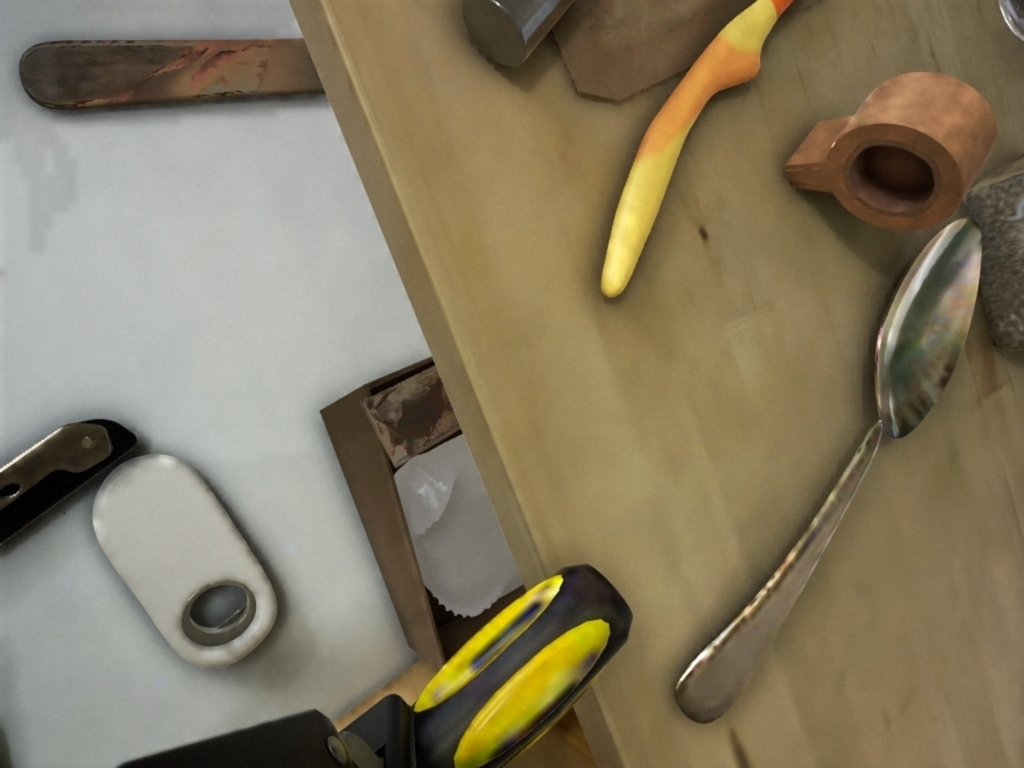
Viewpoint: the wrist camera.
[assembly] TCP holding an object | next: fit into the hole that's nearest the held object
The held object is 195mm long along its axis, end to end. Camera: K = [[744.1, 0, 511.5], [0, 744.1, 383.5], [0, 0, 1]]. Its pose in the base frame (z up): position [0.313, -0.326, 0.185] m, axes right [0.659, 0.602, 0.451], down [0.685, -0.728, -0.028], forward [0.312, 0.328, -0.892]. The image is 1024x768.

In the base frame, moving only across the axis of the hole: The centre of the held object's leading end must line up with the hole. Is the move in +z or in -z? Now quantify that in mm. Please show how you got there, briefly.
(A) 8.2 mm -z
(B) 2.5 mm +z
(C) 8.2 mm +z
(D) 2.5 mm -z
Move right ≈ 0.3 mm, along [0.82, 0.00, 0.57]
Move away from the camera ≈ -9.8 mm, along [0.57, 0.00, -0.82]
z: 0.3 × 0.57 + -9.8 × -0.82 = 8.2 mm
Answer: C
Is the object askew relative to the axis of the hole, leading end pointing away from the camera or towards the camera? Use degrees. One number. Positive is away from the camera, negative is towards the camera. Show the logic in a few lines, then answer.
If it were straight, the object would be seen about 79° from end-on
It's seen about 77° from end-on
Its back end leans 79 - 77 = 2° towards the camera, so its leading end points away from the camera
Answer: 2
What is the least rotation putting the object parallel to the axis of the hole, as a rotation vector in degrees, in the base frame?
[-5, 0, 10]
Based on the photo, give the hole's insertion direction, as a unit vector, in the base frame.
[0.00, 1.00, 0.00]
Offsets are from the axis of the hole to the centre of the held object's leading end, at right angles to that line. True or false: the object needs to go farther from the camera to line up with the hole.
False
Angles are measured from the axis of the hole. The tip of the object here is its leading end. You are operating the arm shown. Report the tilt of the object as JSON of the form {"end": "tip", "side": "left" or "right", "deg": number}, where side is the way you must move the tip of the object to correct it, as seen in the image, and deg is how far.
{"end": "tip", "side": "left", "deg": 12}
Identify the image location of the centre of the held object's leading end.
(610, 588)
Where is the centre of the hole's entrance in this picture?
(890, 179)
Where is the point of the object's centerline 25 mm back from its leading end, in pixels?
(537, 657)
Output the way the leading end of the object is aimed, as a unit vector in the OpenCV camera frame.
[0.75, -0.59, 0.29]
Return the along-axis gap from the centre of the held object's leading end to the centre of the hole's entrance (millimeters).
152.8
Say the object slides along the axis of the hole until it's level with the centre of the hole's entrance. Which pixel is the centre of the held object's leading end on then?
(875, 199)
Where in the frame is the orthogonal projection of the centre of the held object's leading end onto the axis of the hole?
(615, 582)
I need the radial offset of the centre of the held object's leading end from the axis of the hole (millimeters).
9.8
